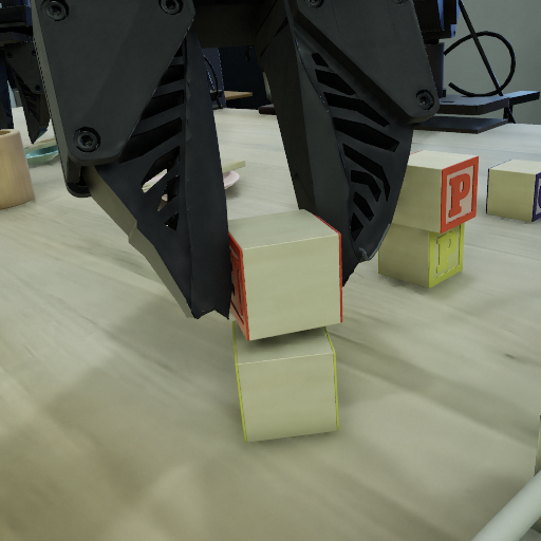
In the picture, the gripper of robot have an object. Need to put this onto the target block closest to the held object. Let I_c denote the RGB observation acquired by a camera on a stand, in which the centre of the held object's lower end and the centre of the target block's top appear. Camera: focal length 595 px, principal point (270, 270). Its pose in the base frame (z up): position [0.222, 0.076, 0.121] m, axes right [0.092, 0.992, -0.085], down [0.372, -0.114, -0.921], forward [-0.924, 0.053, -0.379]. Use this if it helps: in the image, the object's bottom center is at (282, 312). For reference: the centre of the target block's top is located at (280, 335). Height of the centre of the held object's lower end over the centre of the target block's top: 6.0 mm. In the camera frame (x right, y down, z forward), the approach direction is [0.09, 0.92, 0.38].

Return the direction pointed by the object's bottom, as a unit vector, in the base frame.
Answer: [0.00, -0.02, -1.00]
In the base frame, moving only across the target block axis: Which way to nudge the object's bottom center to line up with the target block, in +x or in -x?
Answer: +x
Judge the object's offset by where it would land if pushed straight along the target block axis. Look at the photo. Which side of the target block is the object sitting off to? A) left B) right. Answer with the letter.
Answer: B
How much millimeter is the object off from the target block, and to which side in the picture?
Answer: 1 mm to the right
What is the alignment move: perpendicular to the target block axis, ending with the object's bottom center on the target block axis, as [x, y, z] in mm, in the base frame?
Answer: [3.7, -1.5, 0.0]
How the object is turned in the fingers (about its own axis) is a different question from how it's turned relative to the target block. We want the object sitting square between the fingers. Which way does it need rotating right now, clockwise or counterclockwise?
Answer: It needs rotating counterclockwise, by 8°.
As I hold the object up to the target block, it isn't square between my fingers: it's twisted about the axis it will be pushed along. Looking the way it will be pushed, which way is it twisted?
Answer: Clockwise
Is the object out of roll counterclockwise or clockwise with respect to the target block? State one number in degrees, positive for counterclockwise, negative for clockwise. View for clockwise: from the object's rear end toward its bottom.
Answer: 11
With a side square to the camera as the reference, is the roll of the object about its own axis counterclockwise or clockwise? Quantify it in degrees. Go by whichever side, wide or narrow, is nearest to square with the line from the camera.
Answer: 16° counterclockwise
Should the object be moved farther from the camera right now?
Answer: No
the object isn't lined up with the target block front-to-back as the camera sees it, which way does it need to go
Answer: forward, toward the camera
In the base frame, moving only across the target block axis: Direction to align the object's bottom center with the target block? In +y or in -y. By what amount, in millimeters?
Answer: 1 mm -y
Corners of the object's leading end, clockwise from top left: (226, 303), (311, 288), (343, 323), (247, 341)
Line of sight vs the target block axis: 61°
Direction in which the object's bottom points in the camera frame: [0.06, 0.93, 0.37]
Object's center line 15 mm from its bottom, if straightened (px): (278, 269)
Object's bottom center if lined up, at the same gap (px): (278, 318)
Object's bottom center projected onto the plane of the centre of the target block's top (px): (283, 329)
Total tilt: 1°
